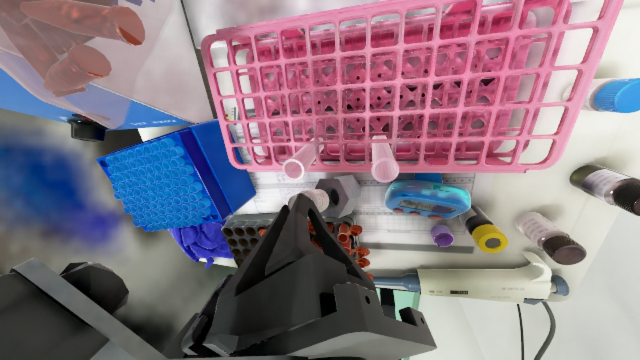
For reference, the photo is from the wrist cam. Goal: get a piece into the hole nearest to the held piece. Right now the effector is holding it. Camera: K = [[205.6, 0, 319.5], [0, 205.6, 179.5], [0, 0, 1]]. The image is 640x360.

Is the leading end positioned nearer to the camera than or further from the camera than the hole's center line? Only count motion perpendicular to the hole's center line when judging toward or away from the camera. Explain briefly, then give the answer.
Leading end at (319, 200), hole at (328, 197)
Gap along the axis ≈ 12.3 mm
Pushed straight in, it lands at (325, 198)
Its miss has a component of 3.2 px further from the camera
Scale that way ≈ 0.85 px/mm
Offset = 3.2 / 0.85 = 3.8 mm
Answer: further
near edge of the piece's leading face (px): (329, 198)
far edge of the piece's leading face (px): (310, 201)
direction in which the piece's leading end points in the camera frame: [0.45, 0.00, 0.89]
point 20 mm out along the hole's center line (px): (318, 199)
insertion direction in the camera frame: [0.52, -0.01, 0.86]
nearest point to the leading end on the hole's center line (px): (322, 199)
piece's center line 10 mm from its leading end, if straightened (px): (314, 201)
